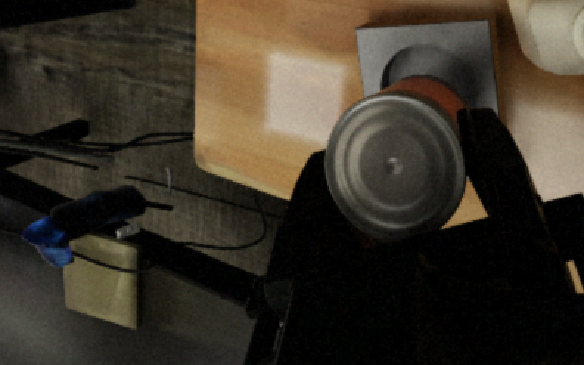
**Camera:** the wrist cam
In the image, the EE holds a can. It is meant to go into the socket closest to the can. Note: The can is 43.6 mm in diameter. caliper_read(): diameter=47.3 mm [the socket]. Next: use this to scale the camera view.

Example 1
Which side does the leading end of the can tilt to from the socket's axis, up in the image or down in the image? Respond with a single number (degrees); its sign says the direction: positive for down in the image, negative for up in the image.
10.9

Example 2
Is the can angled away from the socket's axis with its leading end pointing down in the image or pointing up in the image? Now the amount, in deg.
Down, 10.9 deg

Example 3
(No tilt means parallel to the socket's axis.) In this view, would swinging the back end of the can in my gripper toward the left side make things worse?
No

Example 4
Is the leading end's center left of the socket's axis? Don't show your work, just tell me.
No

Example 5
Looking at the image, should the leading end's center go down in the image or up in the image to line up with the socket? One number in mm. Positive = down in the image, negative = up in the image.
-7.6

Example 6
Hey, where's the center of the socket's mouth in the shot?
(426, 93)

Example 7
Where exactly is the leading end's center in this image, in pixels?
(422, 125)

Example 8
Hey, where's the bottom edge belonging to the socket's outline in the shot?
(426, 141)

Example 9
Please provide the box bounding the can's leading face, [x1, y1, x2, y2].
[373, 74, 474, 177]

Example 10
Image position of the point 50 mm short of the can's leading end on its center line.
(399, 157)

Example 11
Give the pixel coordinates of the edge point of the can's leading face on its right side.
(474, 132)

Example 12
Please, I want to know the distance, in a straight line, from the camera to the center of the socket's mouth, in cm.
21.8 cm

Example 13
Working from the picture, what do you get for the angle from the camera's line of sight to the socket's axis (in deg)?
24.9 deg

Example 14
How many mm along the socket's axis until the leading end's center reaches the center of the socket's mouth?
19.9 mm

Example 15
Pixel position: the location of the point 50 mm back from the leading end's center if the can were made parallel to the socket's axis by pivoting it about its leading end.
(376, 182)

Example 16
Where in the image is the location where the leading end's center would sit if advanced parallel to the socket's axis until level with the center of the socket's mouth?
(435, 109)

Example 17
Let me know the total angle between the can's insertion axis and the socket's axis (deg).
13.9 deg
